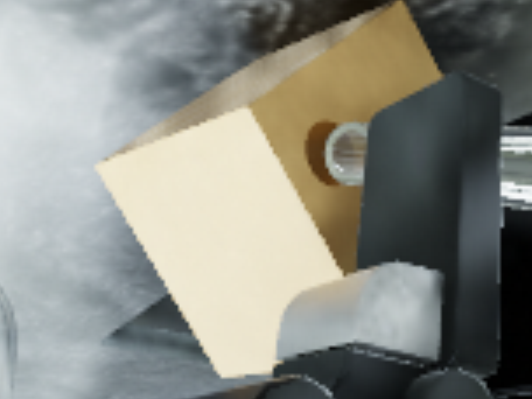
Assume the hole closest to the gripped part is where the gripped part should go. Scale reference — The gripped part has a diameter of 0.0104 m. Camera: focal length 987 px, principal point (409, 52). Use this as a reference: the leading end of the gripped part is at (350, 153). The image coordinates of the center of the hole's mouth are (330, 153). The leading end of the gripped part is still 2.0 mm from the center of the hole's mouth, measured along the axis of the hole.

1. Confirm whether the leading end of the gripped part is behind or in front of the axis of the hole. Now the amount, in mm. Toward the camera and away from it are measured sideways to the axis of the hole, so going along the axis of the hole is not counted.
2.5 mm behind
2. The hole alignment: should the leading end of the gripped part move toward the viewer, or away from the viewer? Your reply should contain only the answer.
Toward
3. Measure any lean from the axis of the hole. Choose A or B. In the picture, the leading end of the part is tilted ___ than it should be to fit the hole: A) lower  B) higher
B
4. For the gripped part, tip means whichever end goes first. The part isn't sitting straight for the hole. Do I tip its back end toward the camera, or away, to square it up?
Away
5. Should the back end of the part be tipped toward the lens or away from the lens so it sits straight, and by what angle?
Away from the lens, 17°
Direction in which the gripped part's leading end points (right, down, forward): [-0.56, 0.04, 0.82]
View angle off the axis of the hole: 45°
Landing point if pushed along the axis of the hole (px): (342, 155)
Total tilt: 20°
